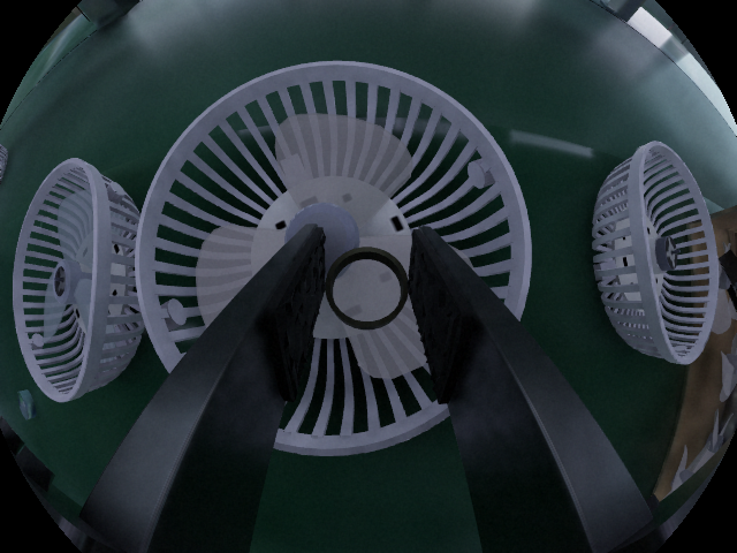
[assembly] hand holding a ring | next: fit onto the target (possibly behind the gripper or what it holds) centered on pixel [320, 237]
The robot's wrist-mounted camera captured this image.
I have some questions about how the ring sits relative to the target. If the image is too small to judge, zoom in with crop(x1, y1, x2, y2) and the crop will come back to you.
crop(220, 130, 540, 450)
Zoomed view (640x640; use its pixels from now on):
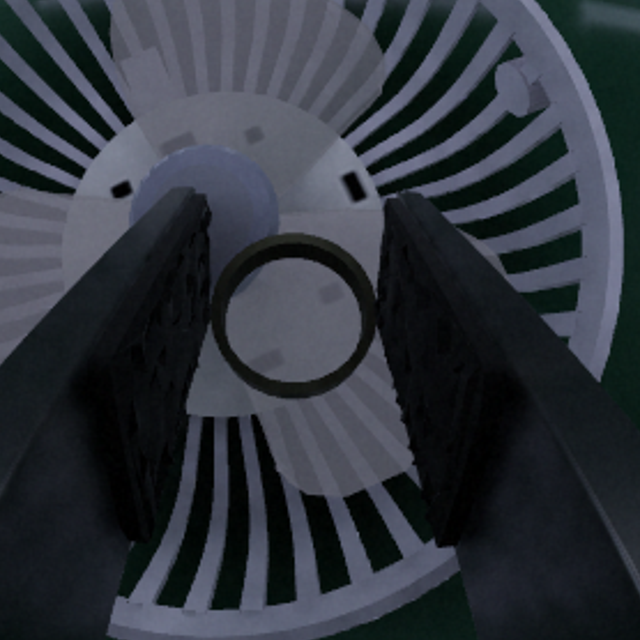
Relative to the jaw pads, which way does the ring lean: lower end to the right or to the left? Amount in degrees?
0°
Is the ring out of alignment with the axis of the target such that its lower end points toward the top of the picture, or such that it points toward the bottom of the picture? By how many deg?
down, 13°
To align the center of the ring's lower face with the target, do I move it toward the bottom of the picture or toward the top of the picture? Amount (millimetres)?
up, 21.0 mm
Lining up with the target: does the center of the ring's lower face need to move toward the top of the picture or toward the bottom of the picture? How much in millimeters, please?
up, 21.0 mm
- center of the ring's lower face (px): (293, 321)
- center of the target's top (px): (201, 213)
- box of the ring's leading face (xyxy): [216, 249, 371, 399]
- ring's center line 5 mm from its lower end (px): (293, 313)
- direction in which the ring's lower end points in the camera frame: [-0.02, 0.31, 0.95]
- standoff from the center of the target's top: 3.9 mm
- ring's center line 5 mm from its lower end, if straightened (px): (293, 320)
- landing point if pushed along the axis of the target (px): (293, 322)
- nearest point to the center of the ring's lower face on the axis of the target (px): (197, 209)
